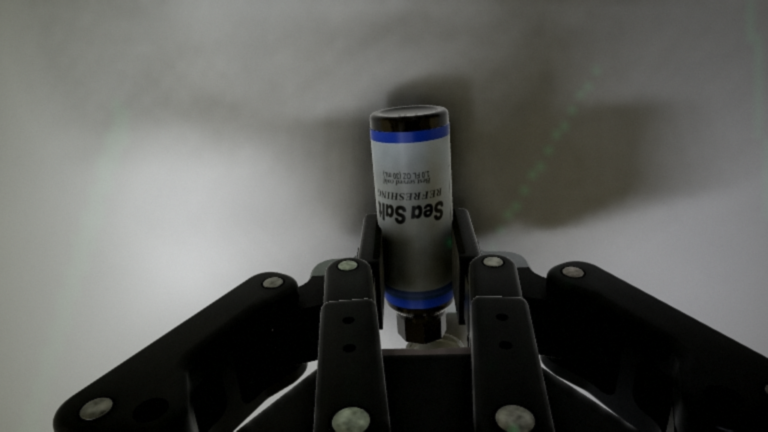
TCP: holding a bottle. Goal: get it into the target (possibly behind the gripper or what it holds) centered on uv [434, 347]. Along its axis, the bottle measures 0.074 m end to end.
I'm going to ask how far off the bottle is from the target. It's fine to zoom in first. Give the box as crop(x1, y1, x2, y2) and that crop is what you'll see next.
crop(330, 150, 580, 400)
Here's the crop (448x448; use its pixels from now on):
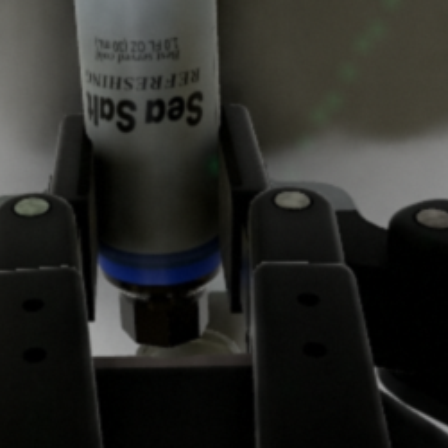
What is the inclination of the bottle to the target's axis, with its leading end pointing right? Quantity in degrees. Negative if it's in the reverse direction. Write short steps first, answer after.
Leading end at [164, 324]
50 mm back along its center line: [149, 71]
If it were straight, that would be at [150, 71]
The difference has a component of 1.6 px left
At about 5.8 px/mm, that's 1.6 / 5.8 = 0.3 mm
Its tail end leans asin(0.3 / 50) = 0° that way
So: 0
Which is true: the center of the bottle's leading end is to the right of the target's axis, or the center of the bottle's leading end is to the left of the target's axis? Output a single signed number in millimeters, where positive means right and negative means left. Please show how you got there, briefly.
Leading end at [164, 324], target at [187, 354]
Gap along the axis ≈ 8.2 mm
Pushed straight in, it lands at [167, 361]
Its miss has a component of 20.8 px left
Scale that way ≈ 5.19 px/mm
Offset = 20.8 / 5.19 = 4.0 mm
So: -4.0
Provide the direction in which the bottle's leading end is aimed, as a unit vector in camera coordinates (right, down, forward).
[0.08, 0.94, 0.33]
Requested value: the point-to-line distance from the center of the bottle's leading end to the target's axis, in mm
4.5
